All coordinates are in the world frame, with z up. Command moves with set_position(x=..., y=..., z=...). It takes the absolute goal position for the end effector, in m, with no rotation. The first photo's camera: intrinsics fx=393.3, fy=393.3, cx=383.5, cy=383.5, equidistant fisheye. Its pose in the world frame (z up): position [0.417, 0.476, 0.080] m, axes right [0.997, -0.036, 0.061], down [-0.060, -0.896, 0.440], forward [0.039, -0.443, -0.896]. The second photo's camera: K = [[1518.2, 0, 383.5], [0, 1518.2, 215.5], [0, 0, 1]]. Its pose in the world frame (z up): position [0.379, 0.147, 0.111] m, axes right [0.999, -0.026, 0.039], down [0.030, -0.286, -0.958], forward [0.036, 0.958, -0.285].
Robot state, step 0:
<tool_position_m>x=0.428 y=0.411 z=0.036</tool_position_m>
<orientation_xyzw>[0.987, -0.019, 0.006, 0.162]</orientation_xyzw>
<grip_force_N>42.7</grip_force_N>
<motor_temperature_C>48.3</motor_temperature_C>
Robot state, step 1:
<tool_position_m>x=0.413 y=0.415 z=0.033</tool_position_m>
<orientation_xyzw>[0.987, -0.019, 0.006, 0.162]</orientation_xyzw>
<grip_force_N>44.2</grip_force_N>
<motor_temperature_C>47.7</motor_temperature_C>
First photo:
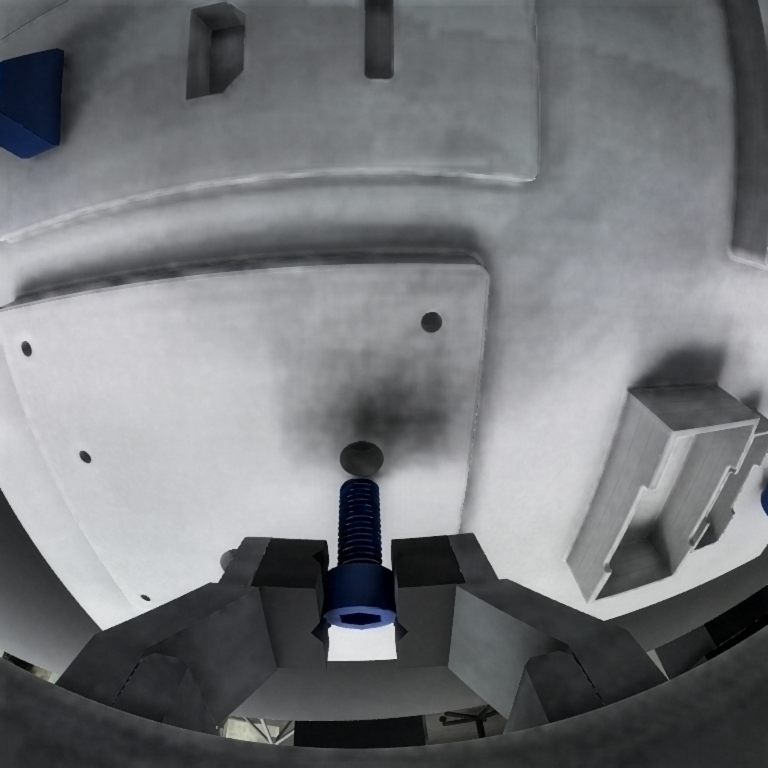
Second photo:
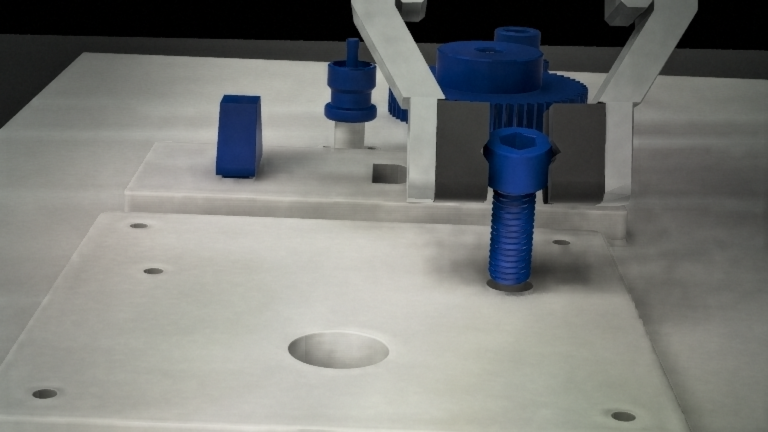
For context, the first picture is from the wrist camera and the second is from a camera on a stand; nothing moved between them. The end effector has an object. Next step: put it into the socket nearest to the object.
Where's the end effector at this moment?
x=0.413 y=0.415 z=0.033
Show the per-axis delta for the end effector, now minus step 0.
x=-0.015 y=0.004 z=-0.003
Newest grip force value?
44.2 N
